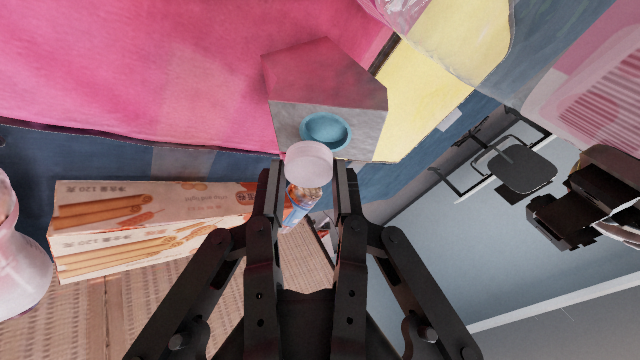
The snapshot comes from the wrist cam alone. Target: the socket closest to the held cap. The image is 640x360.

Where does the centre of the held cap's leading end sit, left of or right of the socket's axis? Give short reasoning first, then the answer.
Leading end at [309, 158], socket at [325, 134]
Gap along the axis ≈ 23.3 mm
Pushed straight in, it lands at [314, 134]
Its miss has a component of 9.9 px left
Scale that way ≈ 1.33 px/mm
Offset = 9.9 / 1.33 = 7.4 mm
Final answer: Left
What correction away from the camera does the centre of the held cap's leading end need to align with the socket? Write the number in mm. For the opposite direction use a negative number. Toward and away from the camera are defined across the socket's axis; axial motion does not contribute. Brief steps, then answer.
Leading end at [309, 158], socket at [325, 134]
Gap along the axis ≈ 23.3 mm
Pushed straight in, it lands at [314, 134]
Its miss has a component of 2.6 px farther from the camera
Scale that way ≈ 0.98 px/mm
Offset = 2.6 / 0.98 = 2.7 mm
Final answer: -2.7
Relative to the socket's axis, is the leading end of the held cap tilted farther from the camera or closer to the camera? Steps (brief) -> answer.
If it were straight, the held cap would be seen about 51° from end-on
It's seen about 47° from end-on
Its back end leans 51 - 47 = 4° closer to the camera, so its leading end points farther from the camera
Final answer: Farther
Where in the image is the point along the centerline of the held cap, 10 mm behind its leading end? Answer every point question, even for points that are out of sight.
[308, 169]
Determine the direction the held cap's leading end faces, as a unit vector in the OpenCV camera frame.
[0.01, -0.80, 0.60]
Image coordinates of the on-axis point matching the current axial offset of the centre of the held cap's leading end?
[320, 157]
